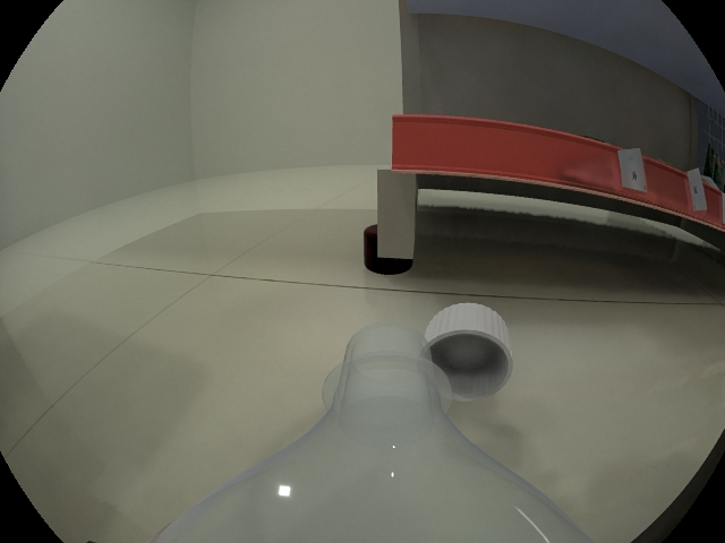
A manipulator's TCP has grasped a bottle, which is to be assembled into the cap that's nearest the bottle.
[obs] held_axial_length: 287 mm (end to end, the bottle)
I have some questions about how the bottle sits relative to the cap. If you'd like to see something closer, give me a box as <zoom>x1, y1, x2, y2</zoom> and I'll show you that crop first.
<zoom>170, 123, 590, 543</zoom>
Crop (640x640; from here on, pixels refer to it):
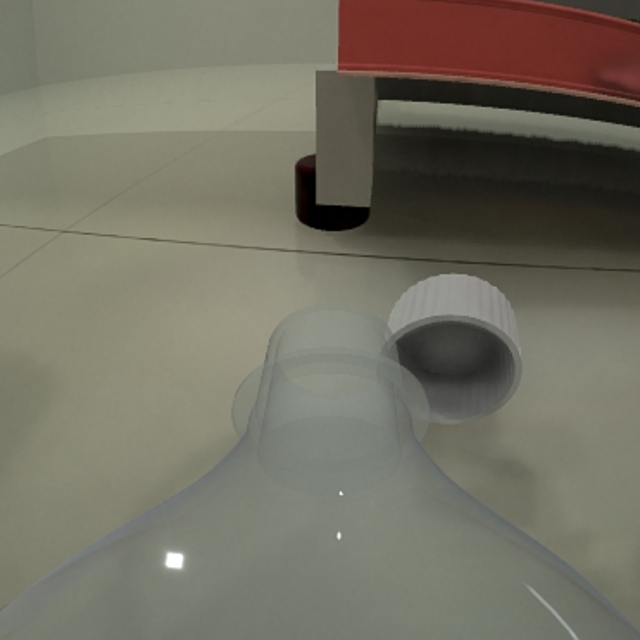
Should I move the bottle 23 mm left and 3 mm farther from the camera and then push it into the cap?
No. That move goes the wrong way. Tilt the bottle's rear end 15° left, pivoting on its leading end. Shift the bottle 23 mm right and 3 mm farther from the camera. Then push it straight in.
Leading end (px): [332, 355]
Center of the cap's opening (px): [448, 375]
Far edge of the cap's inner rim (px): [432, 418]
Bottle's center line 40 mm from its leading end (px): [324, 550]
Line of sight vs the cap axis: 43°
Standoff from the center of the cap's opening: 5 mm
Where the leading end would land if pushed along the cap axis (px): [338, 340]
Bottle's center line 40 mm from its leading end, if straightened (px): [245, 536]
